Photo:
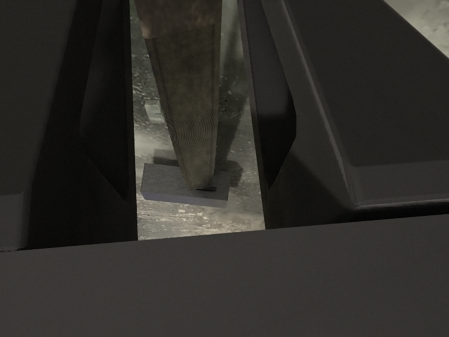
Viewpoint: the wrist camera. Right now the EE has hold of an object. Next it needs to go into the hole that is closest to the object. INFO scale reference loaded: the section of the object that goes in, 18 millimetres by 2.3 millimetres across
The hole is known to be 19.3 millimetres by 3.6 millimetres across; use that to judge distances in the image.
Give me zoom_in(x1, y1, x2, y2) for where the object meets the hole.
zoom_in(160, 150, 260, 250)
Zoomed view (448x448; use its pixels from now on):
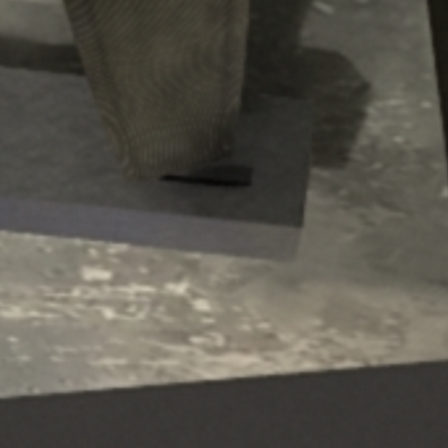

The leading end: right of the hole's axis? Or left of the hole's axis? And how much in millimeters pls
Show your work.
Leading end at (178, 165), hole at (190, 171)
Gap along the axis ≈ 4.5 mm
Pushed straight in, it lands at (178, 172)
Its miss has a component of 12.4 px left
Scale that way ≈ 6.41 px/mm
Offset = 12.4 / 6.41 = 1.9 mm
=> left, 1.9 mm

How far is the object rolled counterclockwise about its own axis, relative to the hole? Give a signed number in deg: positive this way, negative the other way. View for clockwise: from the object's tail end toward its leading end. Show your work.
Across its leading end, its midline runs from (123, 179) to (232, 151)
Matched to the hole, that would run from (122, 159) to (233, 171)
So it's rolled about 21° counterclockwise
=> 21

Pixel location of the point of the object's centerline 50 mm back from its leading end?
(168, 81)

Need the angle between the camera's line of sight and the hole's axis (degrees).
13°

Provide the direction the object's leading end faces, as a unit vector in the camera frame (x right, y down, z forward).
[-0.02, 0.26, 0.97]

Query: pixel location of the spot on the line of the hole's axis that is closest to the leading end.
(190, 165)

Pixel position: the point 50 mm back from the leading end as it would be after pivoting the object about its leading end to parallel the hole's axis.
(175, 78)
